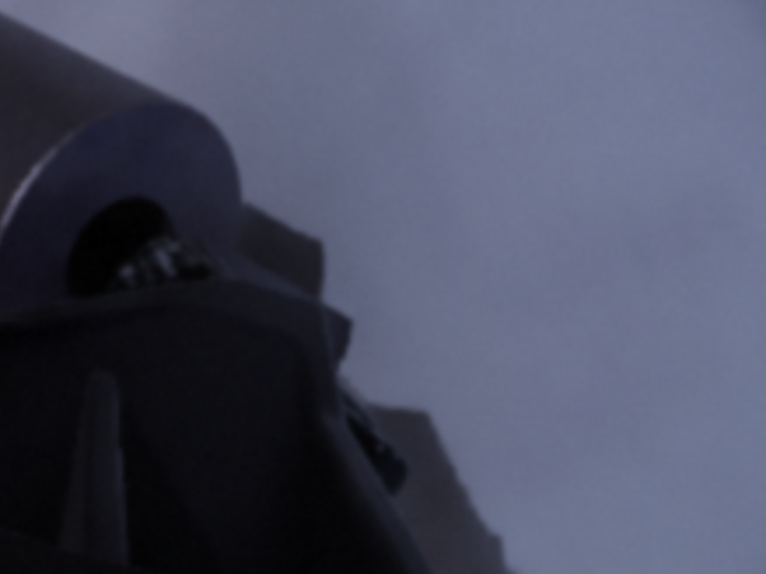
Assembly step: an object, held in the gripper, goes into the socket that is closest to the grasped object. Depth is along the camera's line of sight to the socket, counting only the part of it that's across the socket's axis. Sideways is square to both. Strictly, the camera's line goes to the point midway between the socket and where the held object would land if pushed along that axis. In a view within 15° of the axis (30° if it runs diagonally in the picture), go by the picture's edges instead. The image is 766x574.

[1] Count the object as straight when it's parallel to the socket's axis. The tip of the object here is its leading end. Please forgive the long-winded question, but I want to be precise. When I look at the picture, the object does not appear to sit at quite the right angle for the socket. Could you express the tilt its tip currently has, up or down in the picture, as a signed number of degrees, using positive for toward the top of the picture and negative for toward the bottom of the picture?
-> +13°
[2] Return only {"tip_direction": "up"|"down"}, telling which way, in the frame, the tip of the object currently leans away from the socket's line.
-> {"tip_direction": "up"}
